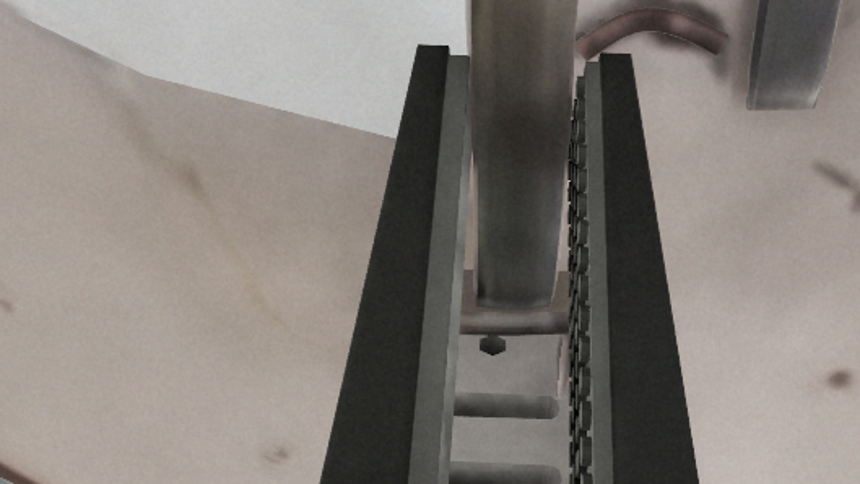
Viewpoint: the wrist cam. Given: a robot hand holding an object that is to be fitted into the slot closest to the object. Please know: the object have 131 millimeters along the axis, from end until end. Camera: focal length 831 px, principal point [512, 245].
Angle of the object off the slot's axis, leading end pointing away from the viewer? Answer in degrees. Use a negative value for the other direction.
+6

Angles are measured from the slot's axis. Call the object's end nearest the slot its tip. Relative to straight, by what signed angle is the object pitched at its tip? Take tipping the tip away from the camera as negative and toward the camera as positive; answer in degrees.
-6°

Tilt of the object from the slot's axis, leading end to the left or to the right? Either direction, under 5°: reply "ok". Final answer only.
ok

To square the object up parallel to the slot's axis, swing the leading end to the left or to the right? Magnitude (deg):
left, 1°
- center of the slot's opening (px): [489, 405]
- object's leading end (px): [503, 396]
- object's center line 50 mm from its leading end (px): [509, 223]
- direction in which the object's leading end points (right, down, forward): [-0.03, 0.72, 0.69]
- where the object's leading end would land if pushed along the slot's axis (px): [503, 405]
